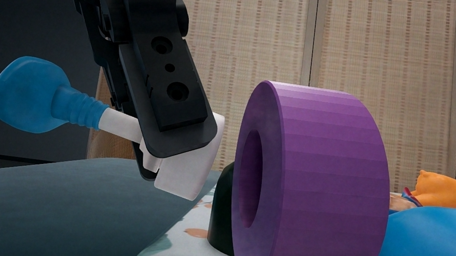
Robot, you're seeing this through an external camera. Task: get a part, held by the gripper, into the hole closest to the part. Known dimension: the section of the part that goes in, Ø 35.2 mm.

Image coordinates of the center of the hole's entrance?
[248, 176]

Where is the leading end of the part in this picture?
[208, 157]

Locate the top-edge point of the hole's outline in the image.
[252, 128]

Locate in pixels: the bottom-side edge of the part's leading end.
[192, 200]

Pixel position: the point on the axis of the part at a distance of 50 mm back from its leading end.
[81, 109]

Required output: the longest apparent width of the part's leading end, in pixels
90 px

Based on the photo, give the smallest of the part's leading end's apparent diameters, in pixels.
13 px

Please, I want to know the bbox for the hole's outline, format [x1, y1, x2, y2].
[238, 128, 262, 228]

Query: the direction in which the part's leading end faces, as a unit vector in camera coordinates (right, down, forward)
[0.91, 0.37, 0.17]

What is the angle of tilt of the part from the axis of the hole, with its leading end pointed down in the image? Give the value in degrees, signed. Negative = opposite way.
14

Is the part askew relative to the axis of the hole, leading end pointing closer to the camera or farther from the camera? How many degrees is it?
Farther, 5°

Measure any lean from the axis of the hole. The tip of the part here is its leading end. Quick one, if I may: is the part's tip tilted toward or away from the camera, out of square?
Away

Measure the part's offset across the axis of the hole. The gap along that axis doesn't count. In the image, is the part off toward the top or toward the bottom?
Top

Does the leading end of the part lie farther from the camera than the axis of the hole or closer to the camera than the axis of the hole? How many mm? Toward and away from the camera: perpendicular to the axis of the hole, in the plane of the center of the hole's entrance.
Farther, 5 mm

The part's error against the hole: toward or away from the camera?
Away

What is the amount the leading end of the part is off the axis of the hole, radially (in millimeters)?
7 mm
